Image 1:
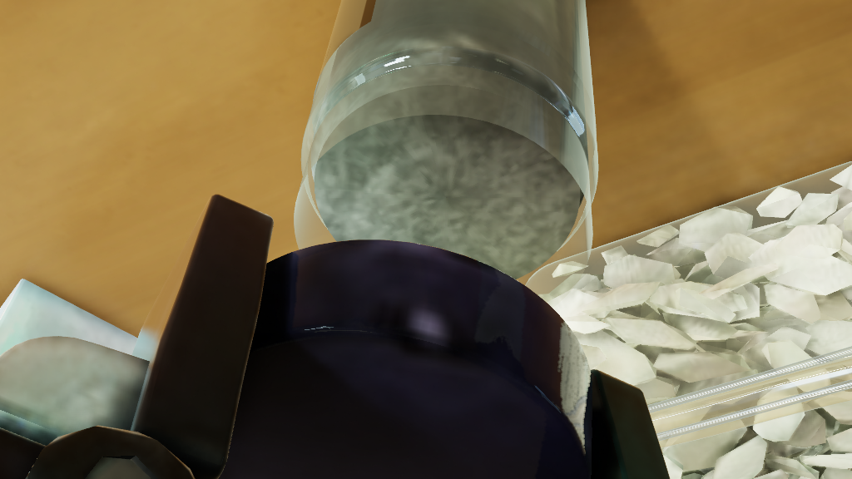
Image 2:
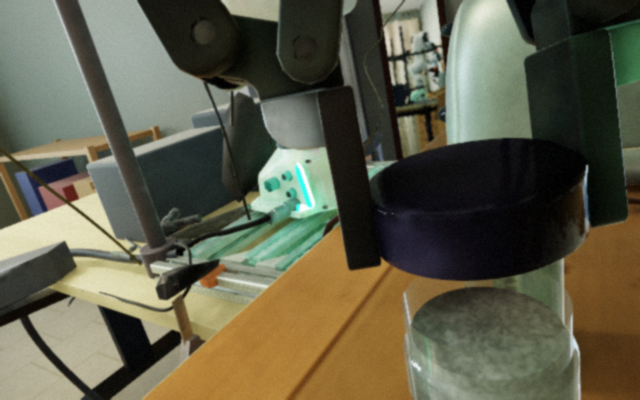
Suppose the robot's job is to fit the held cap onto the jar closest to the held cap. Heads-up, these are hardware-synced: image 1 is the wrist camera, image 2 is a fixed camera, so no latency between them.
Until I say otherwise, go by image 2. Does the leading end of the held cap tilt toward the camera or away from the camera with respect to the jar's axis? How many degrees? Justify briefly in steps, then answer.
If it were straight, the held cap would be seen about 65° from end-on
It's seen about 63° from end-on
Its back end leans 65 - 63 = 2° toward the camera, so its leading end points away from the camera
Answer: 2 deg away
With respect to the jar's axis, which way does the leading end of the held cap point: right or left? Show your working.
Leading end at (472, 224)
10 mm back along its center line: (466, 183)
If it were straight, that would be at (468, 182)
The difference has a component of 2.2 px left
At about 4.94 px/mm, that's 2.2 / 4.94 = 0.4 mm
Its back end leans asin(0.4 / 10) = 2° that way, so its leading end points right
Answer: Right
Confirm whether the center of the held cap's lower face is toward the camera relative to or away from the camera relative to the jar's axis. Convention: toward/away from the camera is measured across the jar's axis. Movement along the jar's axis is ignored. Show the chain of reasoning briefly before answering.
Image 2: leading end at (472, 224), jar at (483, 326)
Image 1: leading end at (398, 381), jar at (446, 197)
Let g be the gap along the axis, d the offset away from image 2's camera, and s the offset to the right in image 2
s ≈ -0.4 mm
In image 2 it looks 21.6 mm out along the axis: 0.79 g + 0.61 d = 21.6
In image 1 it looks 21.9 mm out along the axis: 0.64 g - 0.57 d + 0.52 s = 21.9
Solving: g = 30.7 mm, d = -4.3 mm
Answer: Toward
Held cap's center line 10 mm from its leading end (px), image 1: (384, 451)
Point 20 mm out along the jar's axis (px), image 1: (435, 301)
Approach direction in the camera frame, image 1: [0.08, -0.67, 0.74]
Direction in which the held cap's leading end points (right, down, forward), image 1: [0.13, -0.66, 0.74]
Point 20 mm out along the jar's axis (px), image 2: (477, 257)
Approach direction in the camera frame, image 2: [0.20, 0.93, 0.32]
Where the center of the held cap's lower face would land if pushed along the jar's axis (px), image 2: (482, 337)
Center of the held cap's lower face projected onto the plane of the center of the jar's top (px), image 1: (420, 212)
